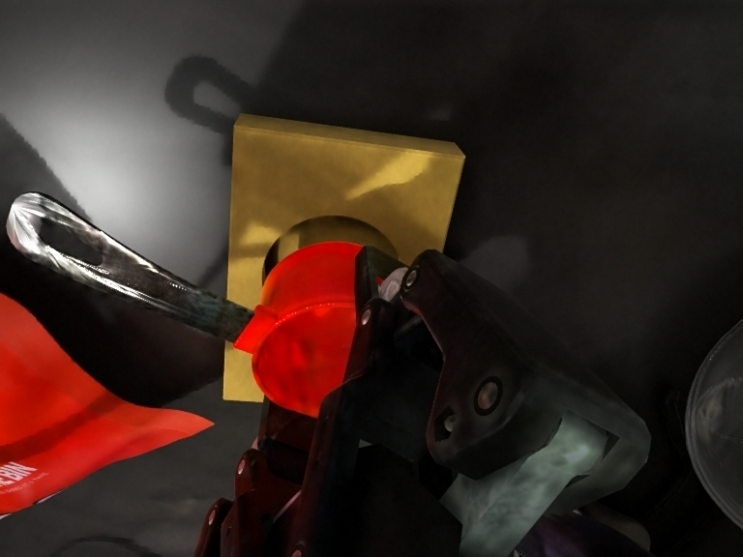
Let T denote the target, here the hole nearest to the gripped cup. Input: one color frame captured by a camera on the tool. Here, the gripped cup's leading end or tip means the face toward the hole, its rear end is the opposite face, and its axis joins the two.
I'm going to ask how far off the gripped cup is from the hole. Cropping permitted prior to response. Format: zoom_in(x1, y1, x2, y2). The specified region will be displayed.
zoom_in(220, 130, 500, 410)
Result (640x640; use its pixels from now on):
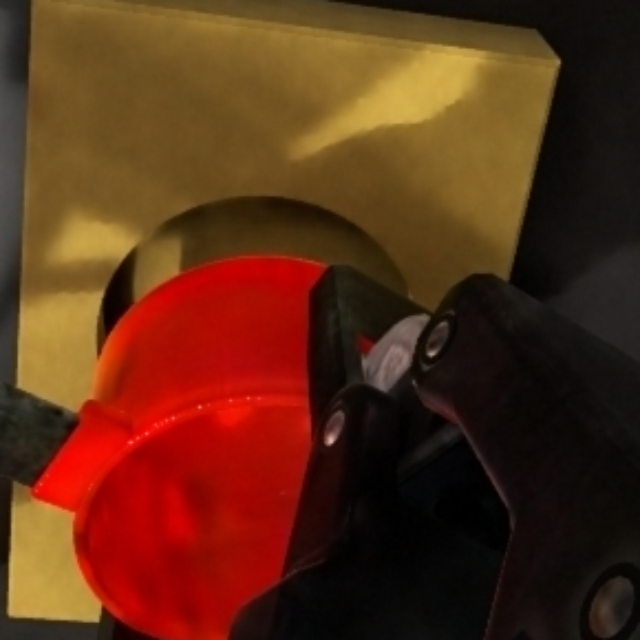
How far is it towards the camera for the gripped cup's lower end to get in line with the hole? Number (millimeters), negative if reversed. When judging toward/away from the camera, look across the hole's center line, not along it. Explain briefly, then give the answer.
Leading end at [260, 380], hole at [258, 344]
Gap along the axis ≈ 11.2 mm
Pushed straight in, it lands at [259, 345]
Its miss has a component of 0.9 px farther from the camera
Scale that way ≈ 5.31 px/mm
Offset = 0.9 / 5.31 = 0.2 mm
=> 0.2
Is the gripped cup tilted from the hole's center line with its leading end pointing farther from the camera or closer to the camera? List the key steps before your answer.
If it were straight, the gripped cup would be seen about 31° from end-on
It's seen about 40° from end-on
Its rear end leans 40 - 31 = 9° farther from the camera, so its leading end points closer to the camera
=> Closer
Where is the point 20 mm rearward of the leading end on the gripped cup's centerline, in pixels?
[265, 469]
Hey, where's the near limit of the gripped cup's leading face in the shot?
[255, 250]
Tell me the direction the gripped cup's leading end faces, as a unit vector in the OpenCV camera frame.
[-0.09, -0.62, 0.78]
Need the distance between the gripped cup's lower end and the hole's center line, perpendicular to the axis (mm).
0.2
